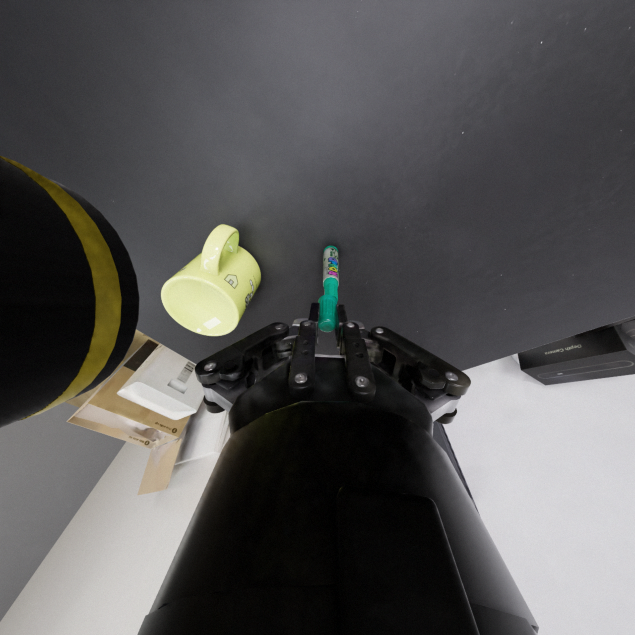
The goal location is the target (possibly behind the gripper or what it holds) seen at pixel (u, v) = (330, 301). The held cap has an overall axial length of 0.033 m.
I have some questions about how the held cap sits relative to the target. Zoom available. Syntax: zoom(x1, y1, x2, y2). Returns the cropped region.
zoom(280, 280, 380, 380)
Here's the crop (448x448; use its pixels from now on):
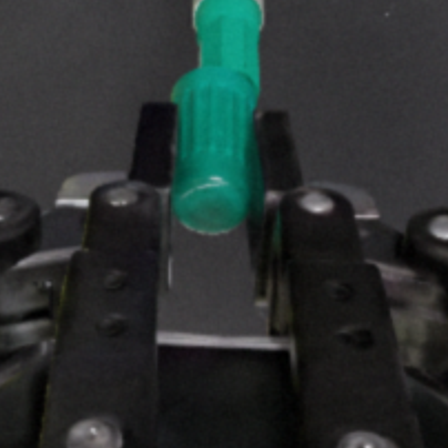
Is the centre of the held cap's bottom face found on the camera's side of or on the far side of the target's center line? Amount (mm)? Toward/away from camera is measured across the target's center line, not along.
Far side, 0.5 mm
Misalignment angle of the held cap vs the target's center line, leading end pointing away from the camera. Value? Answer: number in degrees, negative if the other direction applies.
-2
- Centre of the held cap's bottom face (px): (212, 100)
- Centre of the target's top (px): (228, 95)
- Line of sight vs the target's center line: 35°
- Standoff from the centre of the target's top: 0.8 mm
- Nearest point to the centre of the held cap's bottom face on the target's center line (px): (228, 98)
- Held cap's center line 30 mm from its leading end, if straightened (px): (210, 195)
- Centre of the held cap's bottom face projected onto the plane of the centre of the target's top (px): (212, 97)
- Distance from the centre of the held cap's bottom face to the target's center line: 3.3 mm
